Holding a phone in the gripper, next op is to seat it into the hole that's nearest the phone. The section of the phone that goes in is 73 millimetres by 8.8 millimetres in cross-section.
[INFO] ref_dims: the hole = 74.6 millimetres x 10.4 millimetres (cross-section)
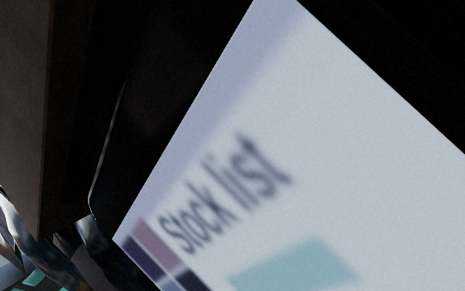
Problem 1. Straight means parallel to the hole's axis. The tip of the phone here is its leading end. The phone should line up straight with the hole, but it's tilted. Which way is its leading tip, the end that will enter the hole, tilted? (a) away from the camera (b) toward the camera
b
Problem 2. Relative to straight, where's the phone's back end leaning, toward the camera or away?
It's leaning away from the camera.
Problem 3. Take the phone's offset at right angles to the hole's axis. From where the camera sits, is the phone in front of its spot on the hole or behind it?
behind
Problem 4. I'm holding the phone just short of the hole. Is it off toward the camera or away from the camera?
It's off away from the camera.
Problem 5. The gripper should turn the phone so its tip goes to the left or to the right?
So the tip goes to the right.
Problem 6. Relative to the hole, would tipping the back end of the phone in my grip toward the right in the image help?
No
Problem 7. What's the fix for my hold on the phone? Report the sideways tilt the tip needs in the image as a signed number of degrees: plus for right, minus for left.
6.8°
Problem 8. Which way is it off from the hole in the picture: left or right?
Right
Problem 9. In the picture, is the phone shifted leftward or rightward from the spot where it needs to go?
It's shifted rightward.
